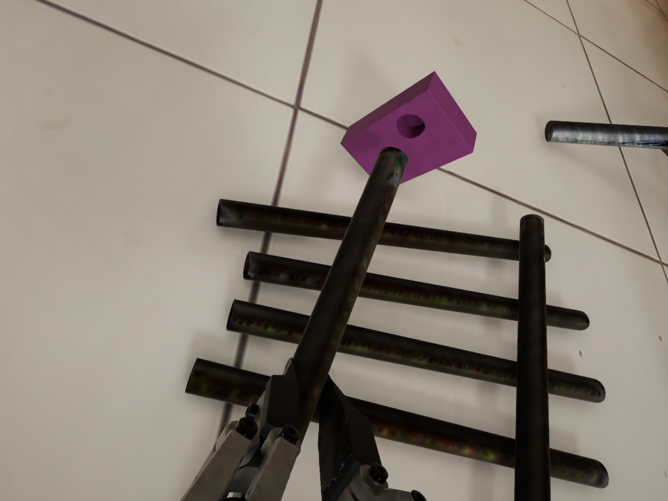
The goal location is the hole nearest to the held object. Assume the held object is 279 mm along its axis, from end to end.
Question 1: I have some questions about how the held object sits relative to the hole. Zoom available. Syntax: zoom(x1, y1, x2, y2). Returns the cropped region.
zoom(310, 70, 480, 240)
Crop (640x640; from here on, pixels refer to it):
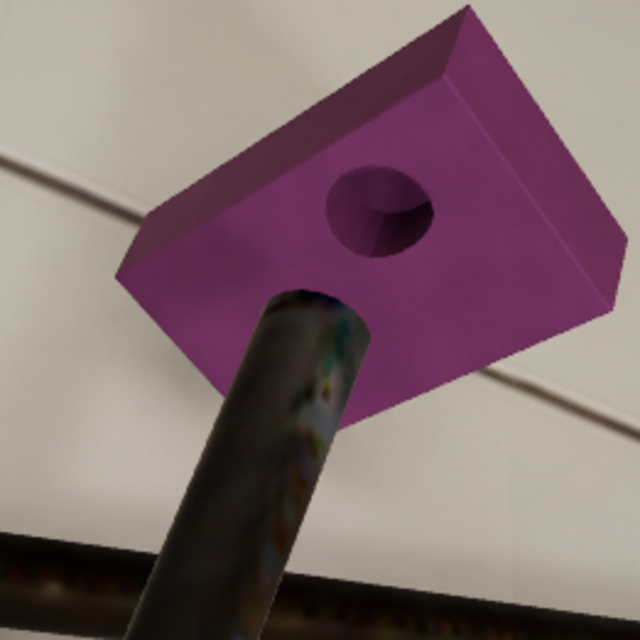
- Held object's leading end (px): [315, 331]
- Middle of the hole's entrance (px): [378, 213]
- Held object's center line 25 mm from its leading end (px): [268, 448]
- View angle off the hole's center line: 35.9°
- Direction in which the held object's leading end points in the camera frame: [0.36, -0.83, 0.43]
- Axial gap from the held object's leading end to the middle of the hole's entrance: 34.7 mm
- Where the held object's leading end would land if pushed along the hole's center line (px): [363, 206]
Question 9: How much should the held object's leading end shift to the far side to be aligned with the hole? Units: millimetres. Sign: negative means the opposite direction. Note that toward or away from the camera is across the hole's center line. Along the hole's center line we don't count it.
0.3
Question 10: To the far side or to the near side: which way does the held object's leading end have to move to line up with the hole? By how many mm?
Far side, 0.3 mm
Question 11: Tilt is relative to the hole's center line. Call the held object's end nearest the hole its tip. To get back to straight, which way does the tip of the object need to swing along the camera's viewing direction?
Away from the camera
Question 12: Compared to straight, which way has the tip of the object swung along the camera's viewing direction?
Toward the camera
